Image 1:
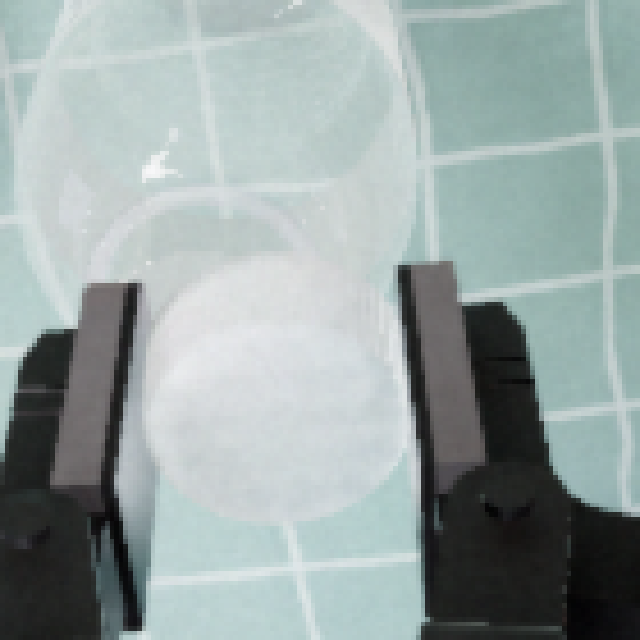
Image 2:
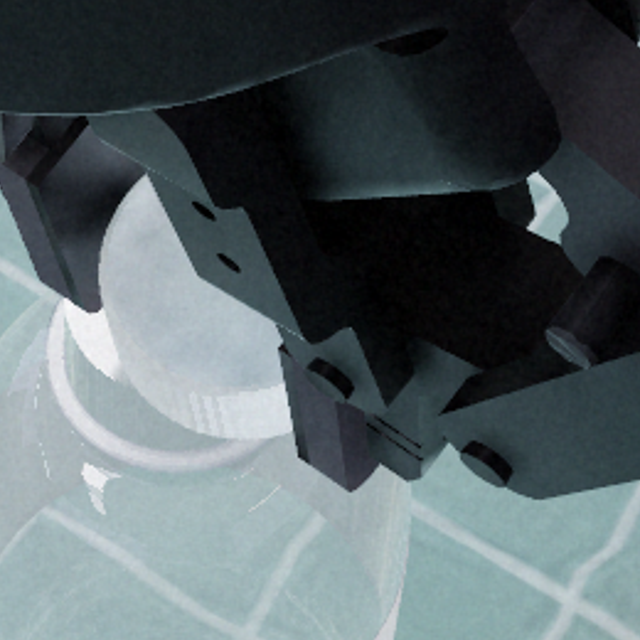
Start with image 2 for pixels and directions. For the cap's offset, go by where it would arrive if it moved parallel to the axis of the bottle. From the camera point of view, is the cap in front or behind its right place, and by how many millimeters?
In front, 4.6 mm

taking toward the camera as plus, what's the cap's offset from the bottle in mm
+4.6 mm

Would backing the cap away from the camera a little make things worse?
No

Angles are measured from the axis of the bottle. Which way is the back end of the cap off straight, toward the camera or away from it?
Toward the camera, by 8°.

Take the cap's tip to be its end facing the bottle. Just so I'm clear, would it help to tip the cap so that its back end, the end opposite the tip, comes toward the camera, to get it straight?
No

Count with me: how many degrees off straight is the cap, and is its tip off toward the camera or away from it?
8 degrees, away from the camera.

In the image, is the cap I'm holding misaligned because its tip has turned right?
Yes

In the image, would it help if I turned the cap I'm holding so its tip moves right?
No

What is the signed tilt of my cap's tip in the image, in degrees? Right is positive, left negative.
6°

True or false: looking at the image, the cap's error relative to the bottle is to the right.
True

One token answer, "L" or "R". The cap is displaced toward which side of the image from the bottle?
R

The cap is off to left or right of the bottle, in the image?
Right
